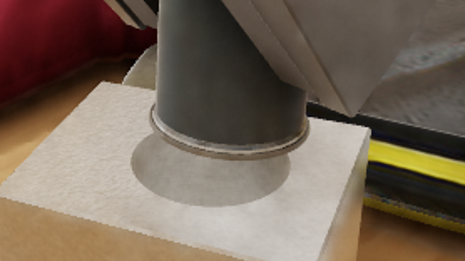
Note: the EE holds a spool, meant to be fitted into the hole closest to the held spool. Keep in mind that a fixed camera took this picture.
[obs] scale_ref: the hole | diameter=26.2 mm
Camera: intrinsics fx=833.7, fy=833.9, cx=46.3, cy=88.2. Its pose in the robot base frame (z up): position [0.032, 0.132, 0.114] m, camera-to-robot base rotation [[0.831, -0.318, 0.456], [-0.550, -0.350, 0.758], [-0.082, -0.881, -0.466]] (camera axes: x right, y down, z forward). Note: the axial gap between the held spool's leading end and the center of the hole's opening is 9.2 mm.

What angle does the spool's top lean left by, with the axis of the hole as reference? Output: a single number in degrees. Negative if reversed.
-2.9

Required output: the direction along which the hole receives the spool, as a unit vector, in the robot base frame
[0.00, 0.00, -1.00]

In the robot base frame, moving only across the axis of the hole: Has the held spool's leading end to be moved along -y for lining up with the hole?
No

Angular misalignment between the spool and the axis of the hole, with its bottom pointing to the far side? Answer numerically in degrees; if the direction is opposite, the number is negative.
-3.4

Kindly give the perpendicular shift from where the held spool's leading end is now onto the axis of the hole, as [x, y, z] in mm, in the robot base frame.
[-0.3, 3.9, 0.0]

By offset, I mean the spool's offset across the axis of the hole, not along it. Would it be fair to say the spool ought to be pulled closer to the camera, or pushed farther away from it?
pushed

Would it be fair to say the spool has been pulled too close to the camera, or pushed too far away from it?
pulled
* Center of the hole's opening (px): [209, 160]
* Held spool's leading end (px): [227, 121]
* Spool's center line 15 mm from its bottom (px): [235, 33]
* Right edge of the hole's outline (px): [290, 163]
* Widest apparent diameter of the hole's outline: 160 px
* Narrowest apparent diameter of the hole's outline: 86 px
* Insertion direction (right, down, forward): [0.08, 0.88, 0.47]
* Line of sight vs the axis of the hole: 57.0°
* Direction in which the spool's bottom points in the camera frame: [0.02, 0.91, 0.42]
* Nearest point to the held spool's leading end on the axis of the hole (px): [209, 112]
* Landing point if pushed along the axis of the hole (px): [226, 169]
